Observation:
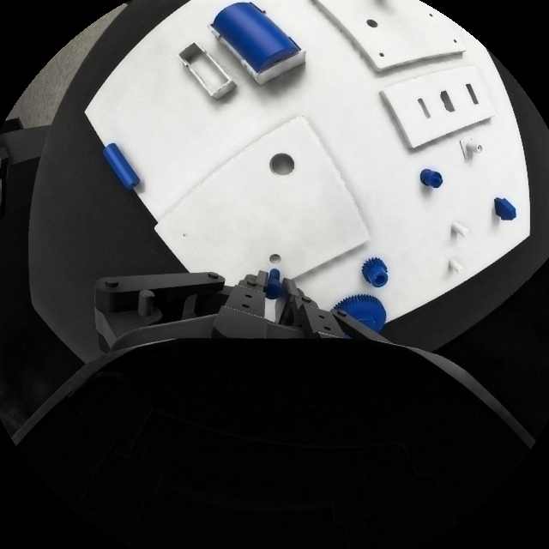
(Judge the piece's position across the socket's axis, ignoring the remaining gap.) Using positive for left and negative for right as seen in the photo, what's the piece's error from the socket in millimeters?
-1.7 mm
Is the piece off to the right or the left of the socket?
It's off to the right.
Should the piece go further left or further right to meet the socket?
left
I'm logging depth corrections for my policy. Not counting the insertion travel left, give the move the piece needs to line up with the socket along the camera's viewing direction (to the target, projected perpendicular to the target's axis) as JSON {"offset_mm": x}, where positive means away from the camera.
{"offset_mm": -7.5}
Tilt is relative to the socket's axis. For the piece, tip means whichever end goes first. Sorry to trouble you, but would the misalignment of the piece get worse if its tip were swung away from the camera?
Yes
